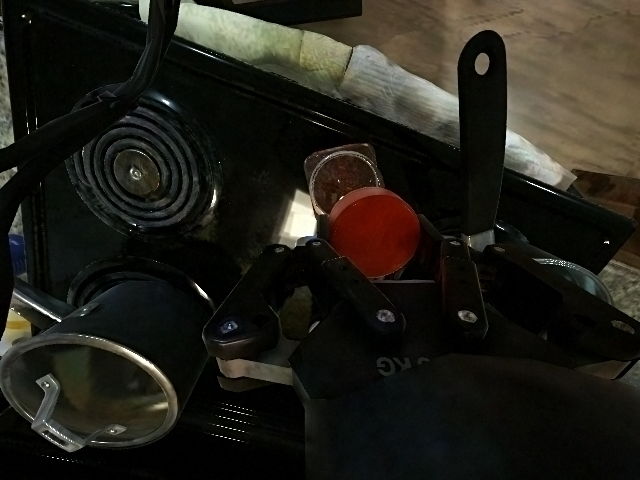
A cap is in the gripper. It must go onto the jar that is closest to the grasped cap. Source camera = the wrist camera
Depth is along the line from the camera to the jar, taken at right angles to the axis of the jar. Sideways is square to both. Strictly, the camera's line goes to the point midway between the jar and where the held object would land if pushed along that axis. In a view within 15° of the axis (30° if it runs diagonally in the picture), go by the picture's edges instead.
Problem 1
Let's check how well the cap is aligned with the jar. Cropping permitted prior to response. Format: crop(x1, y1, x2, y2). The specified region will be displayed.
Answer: crop(230, 100, 460, 330)
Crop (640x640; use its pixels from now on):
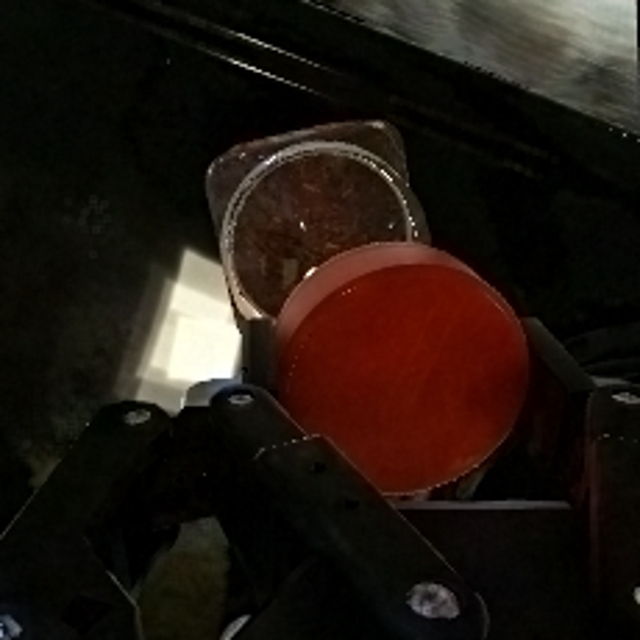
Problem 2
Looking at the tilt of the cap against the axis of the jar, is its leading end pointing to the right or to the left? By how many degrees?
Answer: 0°
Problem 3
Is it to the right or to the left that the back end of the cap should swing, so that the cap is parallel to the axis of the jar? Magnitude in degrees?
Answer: 0°
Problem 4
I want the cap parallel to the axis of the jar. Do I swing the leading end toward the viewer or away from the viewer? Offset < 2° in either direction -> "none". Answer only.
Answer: away
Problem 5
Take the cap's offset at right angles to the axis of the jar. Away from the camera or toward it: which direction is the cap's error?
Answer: Away from the camera.
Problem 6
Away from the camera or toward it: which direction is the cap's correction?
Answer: Toward the camera.
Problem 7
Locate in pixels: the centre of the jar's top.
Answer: (327, 259)
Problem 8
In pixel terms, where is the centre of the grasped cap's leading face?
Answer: (383, 354)
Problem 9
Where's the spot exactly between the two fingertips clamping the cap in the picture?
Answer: (382, 349)
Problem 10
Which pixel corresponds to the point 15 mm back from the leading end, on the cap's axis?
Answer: (398, 379)
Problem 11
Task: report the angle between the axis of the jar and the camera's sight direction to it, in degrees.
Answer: 12
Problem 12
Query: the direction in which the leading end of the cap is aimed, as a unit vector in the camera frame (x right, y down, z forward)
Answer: [-0.04, -0.42, 0.91]
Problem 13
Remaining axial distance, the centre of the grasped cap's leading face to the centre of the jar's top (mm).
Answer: Hard to tell from nearly end-on: about 2 to 20 mm. A look from the side would settle it.
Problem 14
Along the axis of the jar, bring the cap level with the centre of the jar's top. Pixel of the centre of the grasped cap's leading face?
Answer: (378, 344)
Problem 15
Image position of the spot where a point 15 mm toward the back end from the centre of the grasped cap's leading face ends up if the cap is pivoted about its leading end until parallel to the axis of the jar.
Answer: (395, 375)
